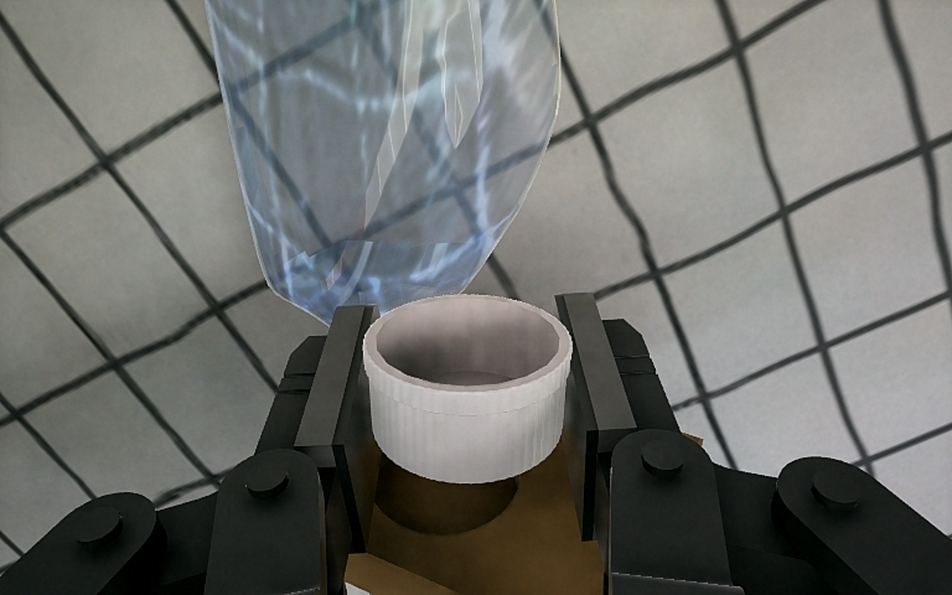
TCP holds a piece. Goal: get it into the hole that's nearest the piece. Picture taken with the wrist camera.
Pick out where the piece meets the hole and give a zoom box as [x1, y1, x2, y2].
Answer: [220, 205, 610, 595]
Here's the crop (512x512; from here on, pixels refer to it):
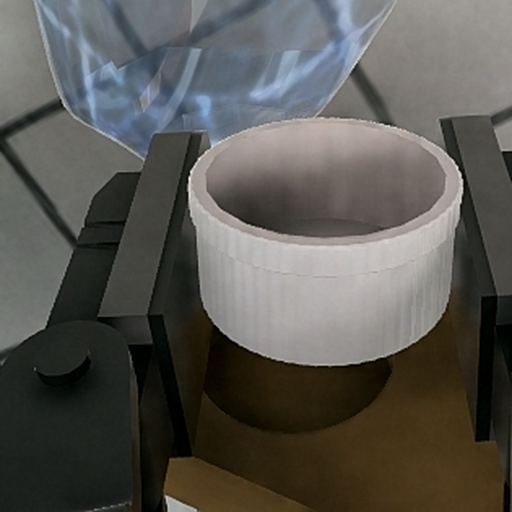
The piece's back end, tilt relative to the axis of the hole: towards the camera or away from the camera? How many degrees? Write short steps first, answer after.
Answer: Leading end at (325, 289)
10 mm back along its center line: (325, 220)
If it were straight, that would be at (325, 233)
The difference has a component of 14.0 px away from the camera
At about 5.96 px/mm, that's 14.0 / 5.96 = 2.3 mm
Its back end leans asin(2.3 / 10) = 13° that way, so its leading end points towards the camera
Answer: 13° away
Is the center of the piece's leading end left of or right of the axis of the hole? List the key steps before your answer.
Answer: Leading end at (325, 289), hole at (294, 343)
Gap along the axis ≈ 29.4 mm
Pushed straight in, it lands at (324, 424)
Its miss has a component of 29.1 px right
Scale that way ≈ 6.6 px/mm
Offset = 29.1 / 6.6 = 4.4 mm
Answer: right
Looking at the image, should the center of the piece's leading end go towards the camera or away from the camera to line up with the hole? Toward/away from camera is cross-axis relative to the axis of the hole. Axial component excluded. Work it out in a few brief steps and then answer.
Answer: Leading end at (325, 289), hole at (294, 343)
Gap along the axis ≈ 29.4 mm
Pushed straight in, it lands at (324, 424)
Its miss has a component of 82.0 px towards the camera
Scale that way ≈ 5.58 px/mm
Offset = 82.0 / 5.58 = 14.7 mm
Answer: away
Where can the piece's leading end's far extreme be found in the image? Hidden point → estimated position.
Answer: (322, 225)
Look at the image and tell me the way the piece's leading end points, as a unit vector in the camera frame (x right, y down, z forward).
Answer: [-0.01, 0.91, 0.42]
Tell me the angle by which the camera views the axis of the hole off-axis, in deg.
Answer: 38
